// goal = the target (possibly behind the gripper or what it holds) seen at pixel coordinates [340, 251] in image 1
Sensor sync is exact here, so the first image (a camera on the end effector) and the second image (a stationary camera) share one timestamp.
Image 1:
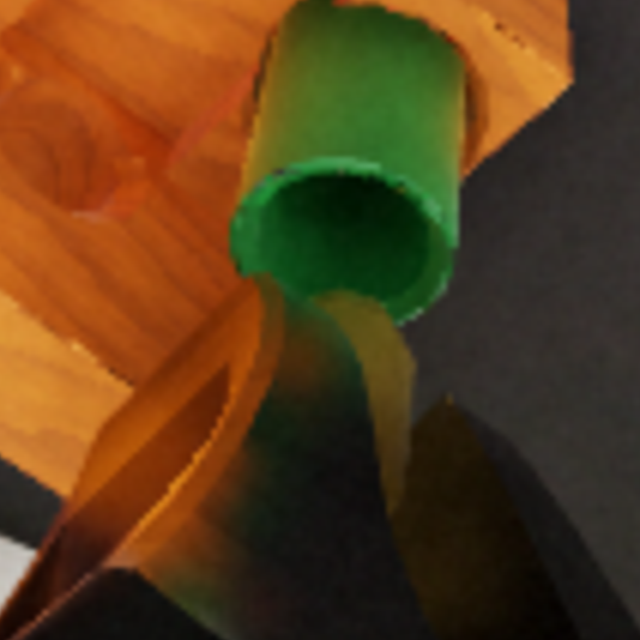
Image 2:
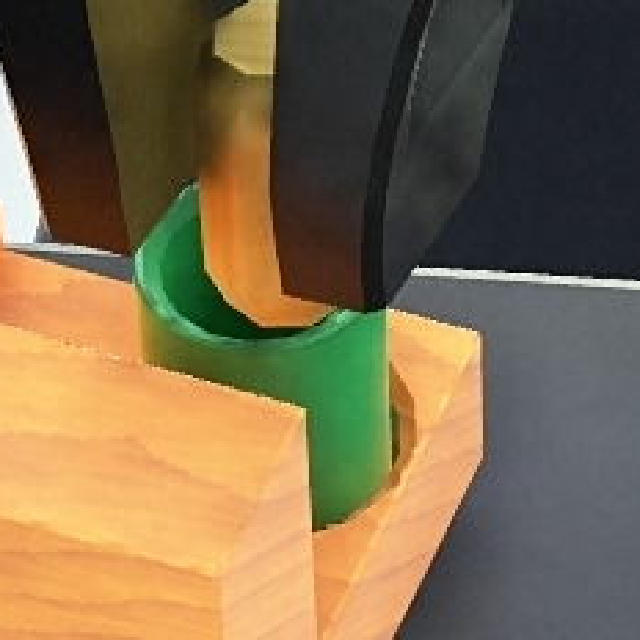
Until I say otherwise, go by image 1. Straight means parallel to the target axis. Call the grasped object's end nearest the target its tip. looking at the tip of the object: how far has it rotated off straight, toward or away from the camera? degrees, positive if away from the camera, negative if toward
+4°
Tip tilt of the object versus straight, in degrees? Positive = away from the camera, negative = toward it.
+4°
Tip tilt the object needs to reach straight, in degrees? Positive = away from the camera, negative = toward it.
-4°
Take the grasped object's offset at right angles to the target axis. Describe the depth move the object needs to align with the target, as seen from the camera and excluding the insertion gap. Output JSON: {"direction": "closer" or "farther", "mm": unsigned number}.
{"direction": "closer", "mm": 6.0}
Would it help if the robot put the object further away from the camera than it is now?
No
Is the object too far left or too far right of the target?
right
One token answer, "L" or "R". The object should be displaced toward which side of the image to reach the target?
L
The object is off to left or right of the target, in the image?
Right
